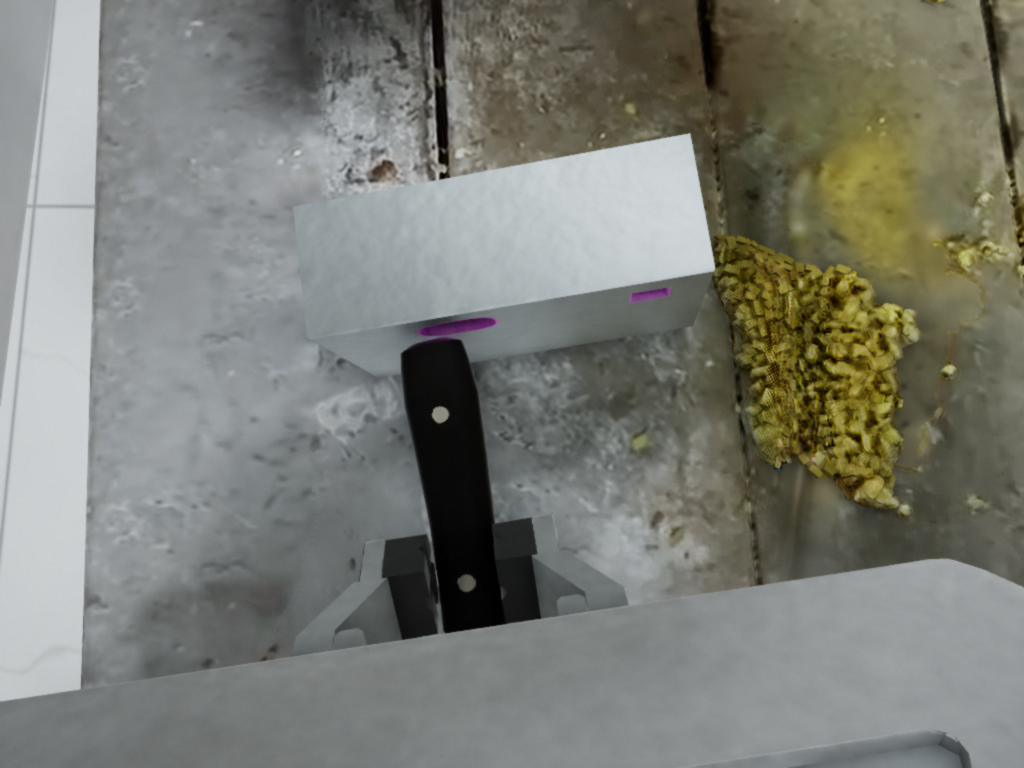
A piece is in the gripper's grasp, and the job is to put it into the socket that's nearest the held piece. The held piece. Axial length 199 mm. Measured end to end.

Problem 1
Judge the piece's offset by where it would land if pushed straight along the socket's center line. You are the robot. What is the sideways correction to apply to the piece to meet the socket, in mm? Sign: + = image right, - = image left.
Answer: +6.4 mm
